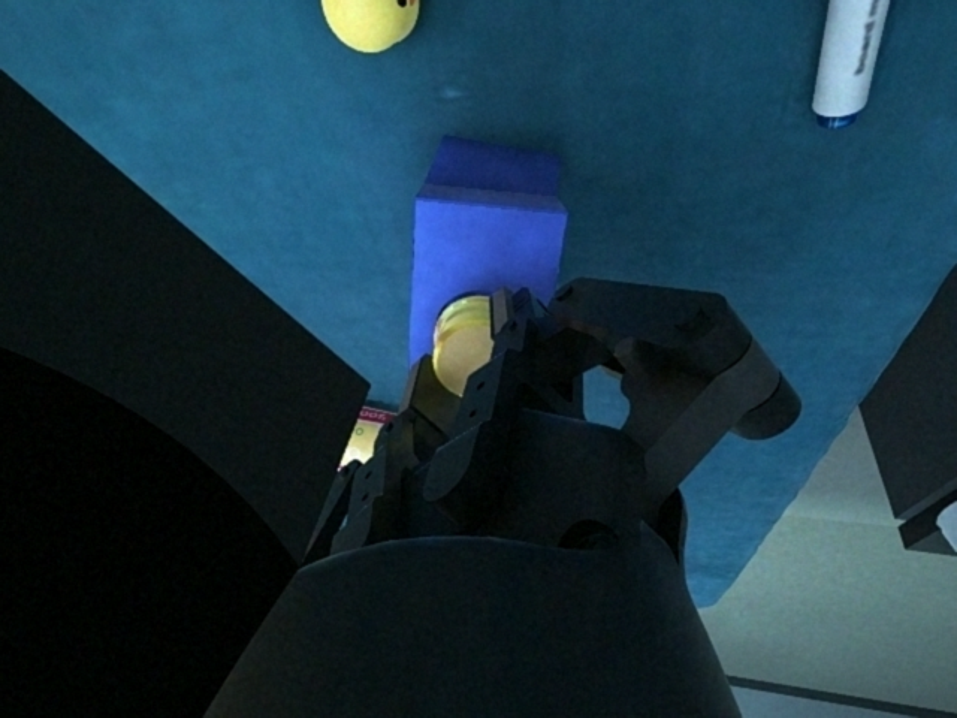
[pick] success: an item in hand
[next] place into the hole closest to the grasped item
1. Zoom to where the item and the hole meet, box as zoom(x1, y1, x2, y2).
zoom(400, 240, 570, 410)
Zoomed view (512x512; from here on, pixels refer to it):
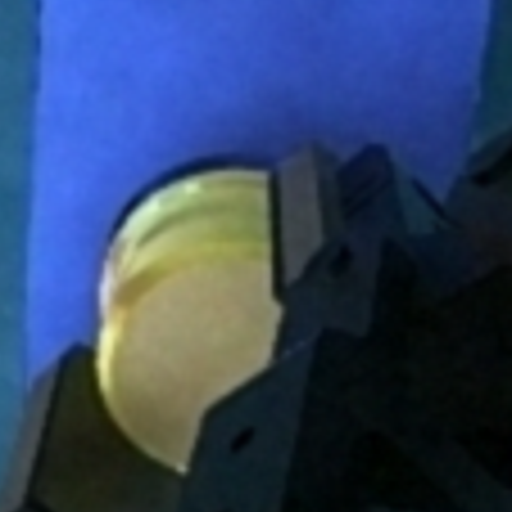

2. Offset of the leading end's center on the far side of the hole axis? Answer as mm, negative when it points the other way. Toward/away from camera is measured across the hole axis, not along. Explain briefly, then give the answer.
Leading end at [234, 291], hole at [232, 274]
Gap along the axis ≈ 13.8 mm
Pushed straight in, it lands at [234, 249]
Its miss has a component of 25.1 px to the near side
Scale that way ≈ 6.84 px/mm
Offset = 25.1 / 6.84 = 3.7 mm
Answer: -3.7

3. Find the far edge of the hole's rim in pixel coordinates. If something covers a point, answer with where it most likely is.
[232, 388]

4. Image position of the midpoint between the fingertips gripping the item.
[230, 334]

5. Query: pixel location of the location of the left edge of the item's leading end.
[101, 290]

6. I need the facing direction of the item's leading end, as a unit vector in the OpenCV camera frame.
[0.01, -0.45, 0.89]

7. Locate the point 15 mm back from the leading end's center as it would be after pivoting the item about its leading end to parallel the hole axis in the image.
[234, 343]

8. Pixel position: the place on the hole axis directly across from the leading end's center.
[232, 317]
